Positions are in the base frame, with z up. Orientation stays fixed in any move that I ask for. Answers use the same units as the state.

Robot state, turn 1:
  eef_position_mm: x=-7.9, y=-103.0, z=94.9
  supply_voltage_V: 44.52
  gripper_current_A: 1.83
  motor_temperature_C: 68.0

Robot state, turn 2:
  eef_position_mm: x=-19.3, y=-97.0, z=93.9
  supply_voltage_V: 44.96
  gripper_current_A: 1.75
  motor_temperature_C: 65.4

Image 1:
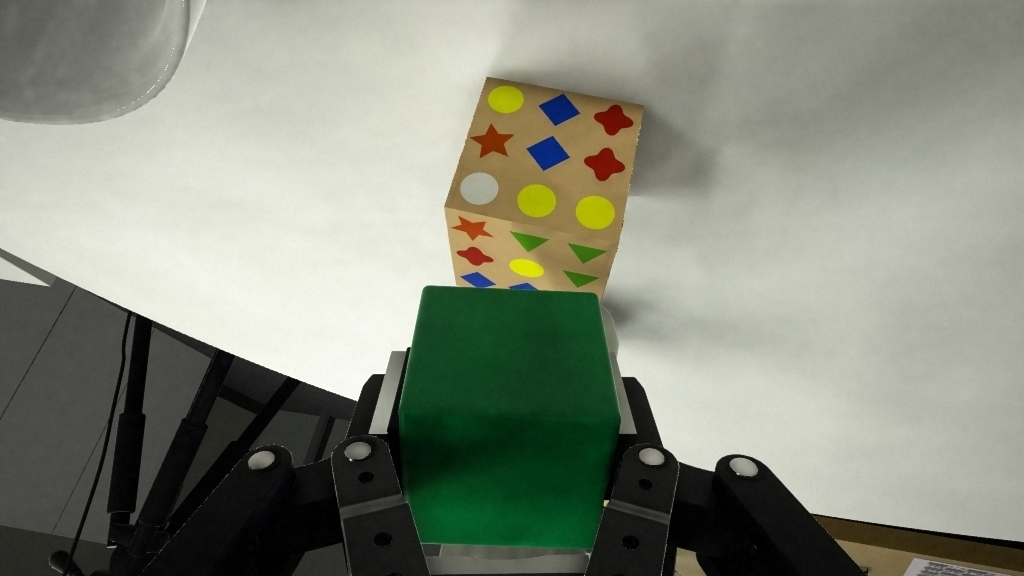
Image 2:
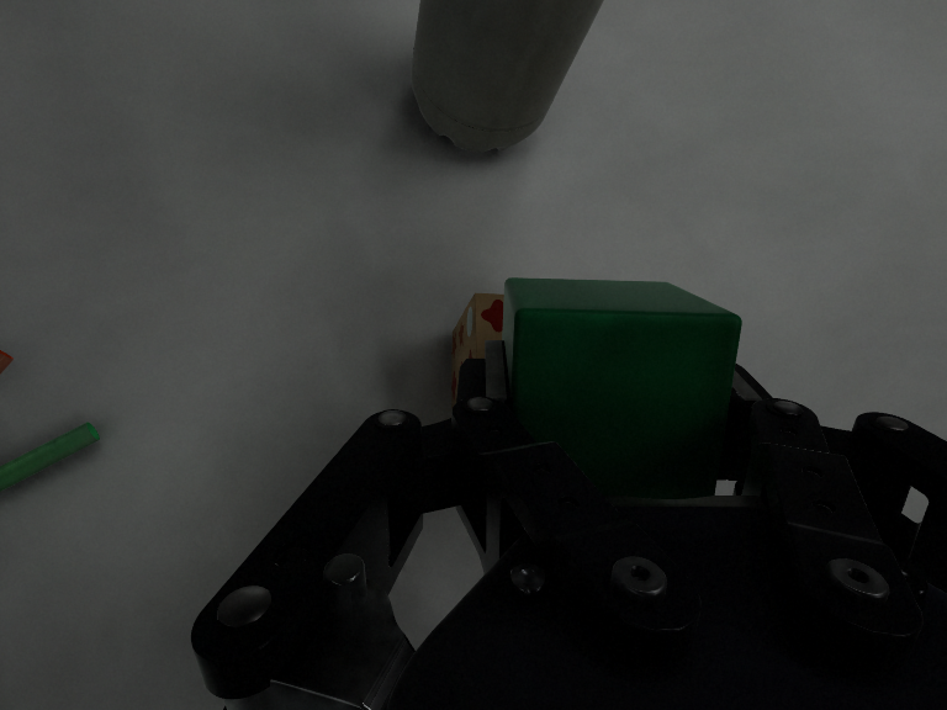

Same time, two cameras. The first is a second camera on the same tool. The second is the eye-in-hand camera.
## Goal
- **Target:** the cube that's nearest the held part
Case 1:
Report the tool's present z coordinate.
93.9 mm
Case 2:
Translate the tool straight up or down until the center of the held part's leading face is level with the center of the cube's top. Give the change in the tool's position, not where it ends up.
x=0.0, y=0.0, z=-32.6
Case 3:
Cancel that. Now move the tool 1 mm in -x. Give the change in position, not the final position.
x=-1.0, y=0.0, z=0.0
